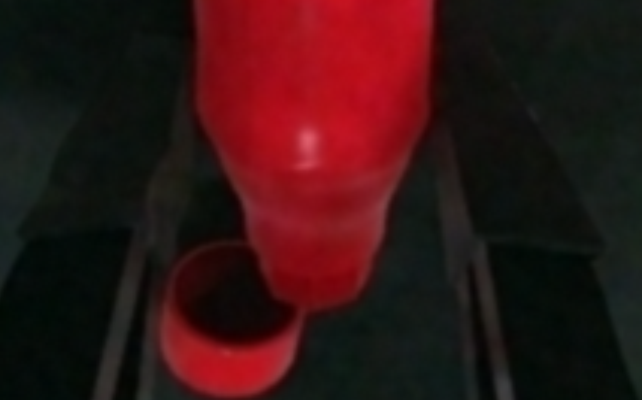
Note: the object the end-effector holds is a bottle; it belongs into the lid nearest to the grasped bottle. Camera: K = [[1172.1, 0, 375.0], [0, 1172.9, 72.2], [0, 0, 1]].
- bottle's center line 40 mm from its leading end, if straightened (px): (370, 55)
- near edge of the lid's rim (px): (225, 341)
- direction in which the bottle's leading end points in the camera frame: [-0.03, 0.76, 0.65]
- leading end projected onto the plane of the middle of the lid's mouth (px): (307, 299)
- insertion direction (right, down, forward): [-0.20, 0.75, 0.64]
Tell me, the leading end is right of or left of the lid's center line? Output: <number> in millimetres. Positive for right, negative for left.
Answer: 10.2
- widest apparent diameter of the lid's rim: 119 px
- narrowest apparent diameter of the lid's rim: 94 px
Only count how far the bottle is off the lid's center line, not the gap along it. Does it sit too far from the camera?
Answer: Yes.
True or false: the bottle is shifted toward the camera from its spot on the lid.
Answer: False
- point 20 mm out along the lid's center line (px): (255, 199)
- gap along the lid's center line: 7.2 mm
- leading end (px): (315, 267)
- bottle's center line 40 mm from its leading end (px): (315, 49)
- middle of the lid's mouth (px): (237, 292)
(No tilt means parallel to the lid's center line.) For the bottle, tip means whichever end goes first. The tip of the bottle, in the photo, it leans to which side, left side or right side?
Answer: right
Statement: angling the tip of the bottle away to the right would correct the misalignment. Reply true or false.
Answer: false
